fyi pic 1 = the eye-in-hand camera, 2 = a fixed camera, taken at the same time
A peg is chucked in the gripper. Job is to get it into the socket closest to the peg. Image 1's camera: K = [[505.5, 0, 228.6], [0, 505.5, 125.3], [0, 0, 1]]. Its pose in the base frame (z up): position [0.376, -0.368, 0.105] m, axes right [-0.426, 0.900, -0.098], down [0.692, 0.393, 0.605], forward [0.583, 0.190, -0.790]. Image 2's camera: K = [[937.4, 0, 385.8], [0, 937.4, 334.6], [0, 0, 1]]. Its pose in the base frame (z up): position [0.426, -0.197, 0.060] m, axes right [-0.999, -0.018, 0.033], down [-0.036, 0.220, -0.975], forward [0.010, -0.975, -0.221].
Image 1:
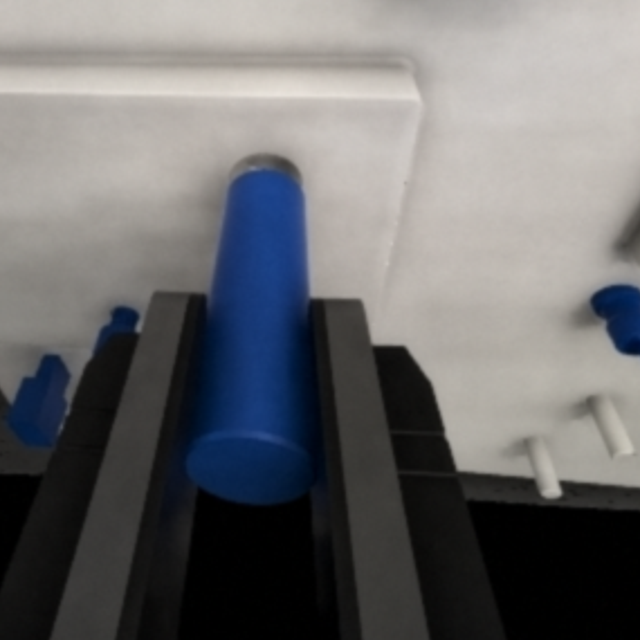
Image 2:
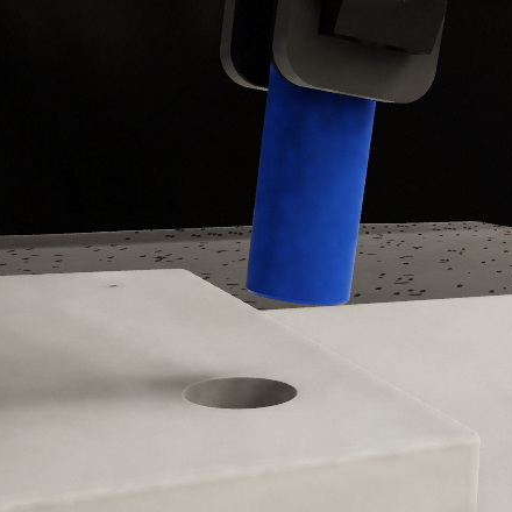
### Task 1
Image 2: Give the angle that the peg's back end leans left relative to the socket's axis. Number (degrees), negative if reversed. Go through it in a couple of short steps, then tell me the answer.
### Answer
Leading end at (297, 295)
20 mm back along its center line: (313, 162)
If it were straight, that would be at (298, 161)
The difference has a component of 15.3 px right
At about 6.84 px/mm, that's 15.3 / 6.84 = 2.2 mm
Its back end leans asin(2.2 / 20) = 6° that way, so its leading end points left
Final answer: -6
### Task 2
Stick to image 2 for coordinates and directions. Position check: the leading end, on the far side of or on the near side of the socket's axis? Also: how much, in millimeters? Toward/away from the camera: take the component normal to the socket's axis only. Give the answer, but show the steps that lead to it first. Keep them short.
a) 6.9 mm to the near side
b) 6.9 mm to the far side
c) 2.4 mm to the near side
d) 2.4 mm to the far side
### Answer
Image 2: leading end at (297, 295), socket at (240, 391)
Image 1: leading end at (265, 200), socket at (265, 182)
Let g be the gap along the axis, d the offset away from image 2's camera, and s the offset to the right in image 2
s ≈ 8.4 mm
In image 2 it looks 14.3 mm out along the axis: 0.96 g + 0.28 d - 0.01 s = 14.3
In image 1 it looks 0.2 mm across the axis (right is positive): -0.95 d + 0.3 s = 0.2
Solving: g = 14.3 mm, d = 2.4 mm
Final answer: d
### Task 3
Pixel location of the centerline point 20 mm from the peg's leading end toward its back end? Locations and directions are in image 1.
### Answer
(260, 278)
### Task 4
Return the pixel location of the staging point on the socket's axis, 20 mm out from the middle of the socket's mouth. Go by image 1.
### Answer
(260, 252)
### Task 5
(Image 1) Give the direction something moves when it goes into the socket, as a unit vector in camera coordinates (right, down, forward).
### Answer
[0.10, -0.61, 0.79]
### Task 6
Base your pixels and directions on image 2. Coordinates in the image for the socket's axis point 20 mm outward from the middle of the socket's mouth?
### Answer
(240, 259)
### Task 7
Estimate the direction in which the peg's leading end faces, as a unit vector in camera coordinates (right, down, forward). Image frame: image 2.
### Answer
[-0.14, 0.98, 0.17]
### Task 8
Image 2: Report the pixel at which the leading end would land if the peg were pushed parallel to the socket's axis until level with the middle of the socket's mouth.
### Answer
(296, 387)
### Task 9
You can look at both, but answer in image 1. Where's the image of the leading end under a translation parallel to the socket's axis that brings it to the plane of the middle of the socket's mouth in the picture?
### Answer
(267, 153)
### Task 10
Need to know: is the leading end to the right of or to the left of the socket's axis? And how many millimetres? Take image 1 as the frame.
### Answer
0.3 mm right
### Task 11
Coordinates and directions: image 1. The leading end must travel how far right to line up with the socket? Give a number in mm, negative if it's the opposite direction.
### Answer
-0.3
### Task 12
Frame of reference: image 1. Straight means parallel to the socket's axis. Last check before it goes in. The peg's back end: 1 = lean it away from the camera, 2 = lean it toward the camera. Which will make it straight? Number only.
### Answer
1
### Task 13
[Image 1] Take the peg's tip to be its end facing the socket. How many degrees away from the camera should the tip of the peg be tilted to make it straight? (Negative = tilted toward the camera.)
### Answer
-7°
